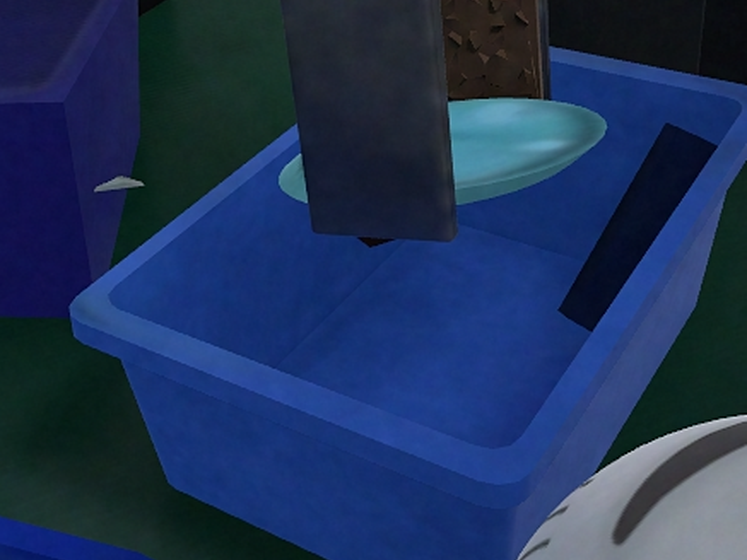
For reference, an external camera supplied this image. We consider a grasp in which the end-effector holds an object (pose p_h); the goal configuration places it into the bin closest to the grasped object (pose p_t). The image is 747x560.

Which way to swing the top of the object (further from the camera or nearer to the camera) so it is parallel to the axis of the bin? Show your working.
If it were straight, the object would be seen about 60° from end-on
It's seen about 71° from end-on
Its top leans 71 - 60 = 11° further from the camera, so its leading end points nearer to the camera
So: Nearer
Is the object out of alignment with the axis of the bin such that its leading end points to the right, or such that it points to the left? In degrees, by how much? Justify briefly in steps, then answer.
Leading end at (429, 160)
10 mm back along its center line: (424, 114)
If it were straight, that would be at (429, 117)
The difference has a component of 5.0 px to the left
At about 5.16 px/mm, that's 5.0 / 5.16 = 1.0 mm
Its top leans asin(1.0 / 10) = 6° that way, so its leading end points to the right
So: Right, 6 degrees
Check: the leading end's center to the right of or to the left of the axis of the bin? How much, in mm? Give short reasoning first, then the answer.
Leading end at (429, 160), bin at (455, 198)
Gap along the axis ≈ 9.6 mm
Pushed straight in, it lands at (430, 201)
Its miss has a component of 25.3 px to the left
Scale that way ≈ 5.01 px/mm
Offset = 25.3 / 5.01 = 5.0 mm
So: Left, 5.0 mm
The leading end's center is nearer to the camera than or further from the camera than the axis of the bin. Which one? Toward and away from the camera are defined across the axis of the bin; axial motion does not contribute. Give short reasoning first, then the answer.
Leading end at (429, 160), bin at (455, 198)
Gap along the axis ≈ 9.6 mm
Pushed straight in, it lands at (430, 201)
Its miss has a component of 3.0 px nearer to the camera
Scale that way ≈ 2.53 px/mm
Offset = 3.0 / 2.53 = 1.2 mm
So: Nearer
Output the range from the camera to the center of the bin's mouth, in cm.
28.5 cm
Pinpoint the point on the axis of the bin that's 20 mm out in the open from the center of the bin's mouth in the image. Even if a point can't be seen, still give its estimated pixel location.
(455, 112)
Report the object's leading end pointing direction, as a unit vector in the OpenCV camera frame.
[0.18, 0.94, 0.29]
